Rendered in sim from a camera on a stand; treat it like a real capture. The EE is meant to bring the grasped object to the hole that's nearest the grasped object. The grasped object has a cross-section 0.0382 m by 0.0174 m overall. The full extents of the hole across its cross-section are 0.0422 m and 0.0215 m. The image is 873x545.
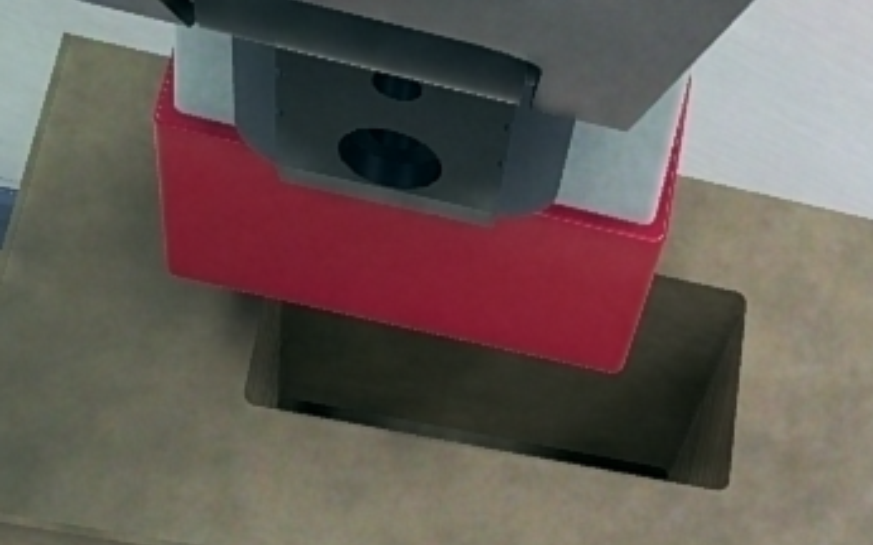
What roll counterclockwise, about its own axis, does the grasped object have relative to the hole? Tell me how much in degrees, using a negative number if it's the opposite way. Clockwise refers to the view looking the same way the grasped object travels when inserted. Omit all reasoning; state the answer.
-2
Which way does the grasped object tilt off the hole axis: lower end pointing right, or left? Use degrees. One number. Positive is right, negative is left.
+1
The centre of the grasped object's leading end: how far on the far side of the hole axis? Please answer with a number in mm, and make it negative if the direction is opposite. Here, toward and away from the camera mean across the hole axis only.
+5
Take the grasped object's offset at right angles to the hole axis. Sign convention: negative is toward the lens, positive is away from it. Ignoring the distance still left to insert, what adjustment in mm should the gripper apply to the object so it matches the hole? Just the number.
-5
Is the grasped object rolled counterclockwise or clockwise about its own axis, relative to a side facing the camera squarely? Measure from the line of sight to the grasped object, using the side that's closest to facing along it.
Clockwise
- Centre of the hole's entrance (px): (509, 345)
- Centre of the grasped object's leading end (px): (418, 243)
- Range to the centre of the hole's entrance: 18.0 cm
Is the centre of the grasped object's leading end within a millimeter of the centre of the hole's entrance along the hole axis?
No
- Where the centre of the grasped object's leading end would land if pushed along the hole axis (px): (413, 277)
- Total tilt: 1°
